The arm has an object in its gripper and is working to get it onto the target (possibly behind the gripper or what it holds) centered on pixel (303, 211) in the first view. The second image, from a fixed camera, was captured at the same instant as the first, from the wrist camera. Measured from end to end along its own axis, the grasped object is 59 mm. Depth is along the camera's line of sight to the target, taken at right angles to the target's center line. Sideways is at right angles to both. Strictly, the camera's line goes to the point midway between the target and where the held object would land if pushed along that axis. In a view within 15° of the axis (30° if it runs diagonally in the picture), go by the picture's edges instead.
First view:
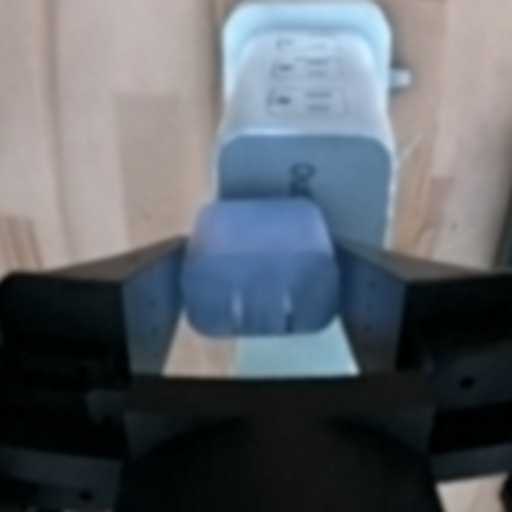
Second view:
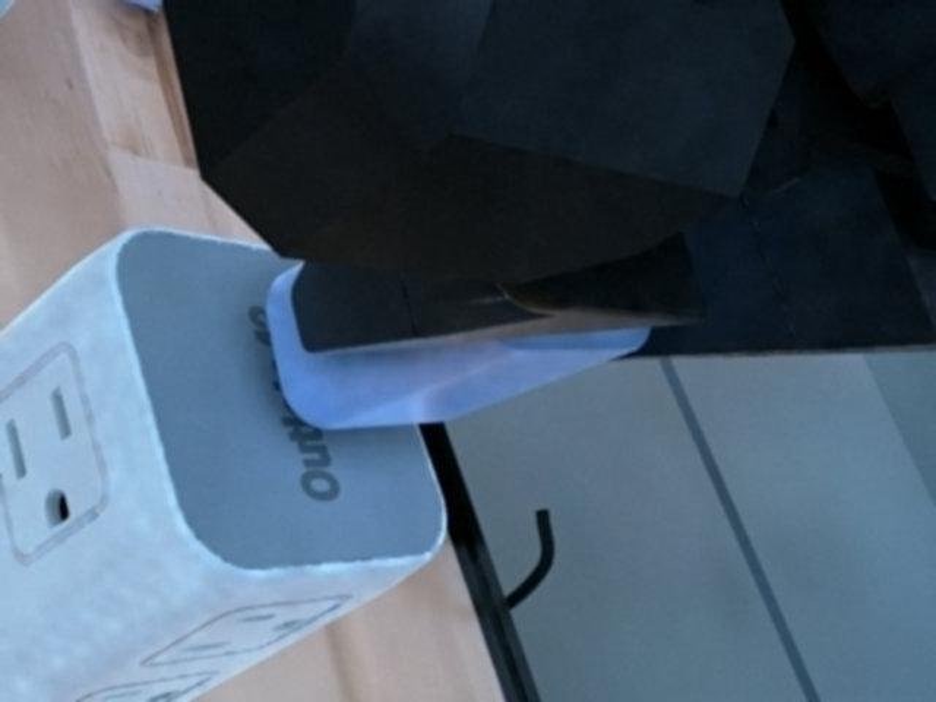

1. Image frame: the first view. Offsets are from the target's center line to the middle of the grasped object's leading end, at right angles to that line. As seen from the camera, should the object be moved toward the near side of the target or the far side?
near

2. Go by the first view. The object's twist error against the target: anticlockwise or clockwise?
The twist error is anticlockwise.

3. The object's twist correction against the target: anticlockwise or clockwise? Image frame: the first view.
The twist correction is clockwise.

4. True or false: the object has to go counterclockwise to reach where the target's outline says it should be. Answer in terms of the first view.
False.

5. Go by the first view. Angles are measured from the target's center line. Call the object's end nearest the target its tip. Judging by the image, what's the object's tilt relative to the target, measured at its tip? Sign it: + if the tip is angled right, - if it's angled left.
-5°

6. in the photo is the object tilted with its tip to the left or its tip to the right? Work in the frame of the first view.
left

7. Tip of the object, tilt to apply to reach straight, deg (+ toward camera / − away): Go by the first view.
11°

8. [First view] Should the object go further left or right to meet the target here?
right

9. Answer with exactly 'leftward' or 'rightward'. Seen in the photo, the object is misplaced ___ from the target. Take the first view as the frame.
leftward

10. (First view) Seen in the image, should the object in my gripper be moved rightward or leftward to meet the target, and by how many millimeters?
Rightward, 14 mm
